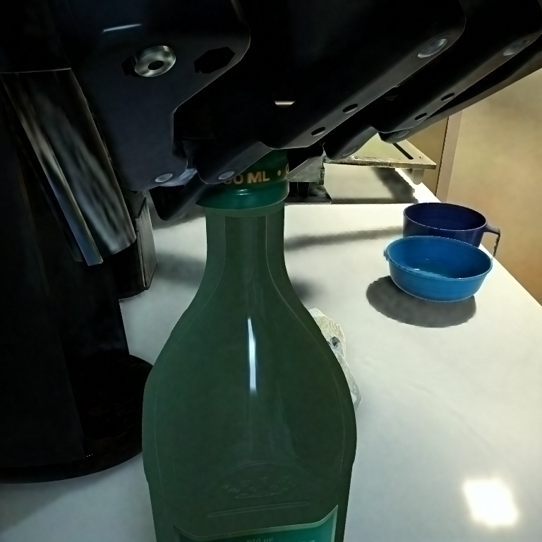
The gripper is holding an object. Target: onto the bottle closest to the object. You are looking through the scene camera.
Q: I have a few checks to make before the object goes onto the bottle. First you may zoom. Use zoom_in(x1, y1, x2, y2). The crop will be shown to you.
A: zoom_in(140, 80, 330, 270)
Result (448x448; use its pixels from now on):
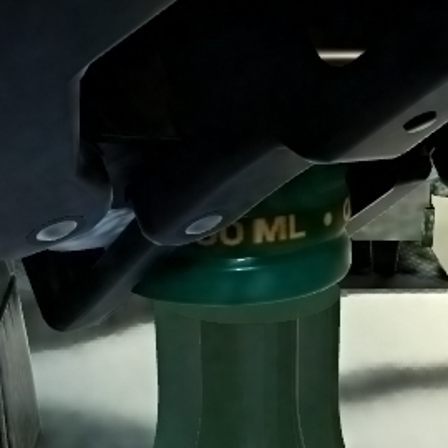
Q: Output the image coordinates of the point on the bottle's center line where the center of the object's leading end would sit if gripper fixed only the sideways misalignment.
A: (247, 270)
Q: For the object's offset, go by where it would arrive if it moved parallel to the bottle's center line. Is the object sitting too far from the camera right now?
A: No
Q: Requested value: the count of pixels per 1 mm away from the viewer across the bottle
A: 2.5
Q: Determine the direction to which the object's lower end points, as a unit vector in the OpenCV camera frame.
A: [0.02, 0.92, 0.39]
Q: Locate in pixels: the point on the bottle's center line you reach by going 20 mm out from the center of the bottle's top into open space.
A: (245, 141)
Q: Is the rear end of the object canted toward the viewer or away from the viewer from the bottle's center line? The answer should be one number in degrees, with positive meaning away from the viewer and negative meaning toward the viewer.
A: 4
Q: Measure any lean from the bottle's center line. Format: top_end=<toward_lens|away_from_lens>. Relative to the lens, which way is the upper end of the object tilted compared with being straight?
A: top_end=away_from_lens
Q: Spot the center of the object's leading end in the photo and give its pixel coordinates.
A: (233, 275)
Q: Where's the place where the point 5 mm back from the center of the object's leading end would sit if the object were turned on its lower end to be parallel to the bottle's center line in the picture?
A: (232, 239)
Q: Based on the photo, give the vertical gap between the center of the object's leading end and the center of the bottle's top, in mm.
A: 2.8 mm
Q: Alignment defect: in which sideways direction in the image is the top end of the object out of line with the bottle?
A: Left
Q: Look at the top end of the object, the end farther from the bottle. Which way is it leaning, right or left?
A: Left
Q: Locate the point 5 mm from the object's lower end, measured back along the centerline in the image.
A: (231, 238)
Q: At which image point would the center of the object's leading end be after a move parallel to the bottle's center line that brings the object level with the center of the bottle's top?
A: (233, 295)
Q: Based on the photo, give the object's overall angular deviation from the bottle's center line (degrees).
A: 4°
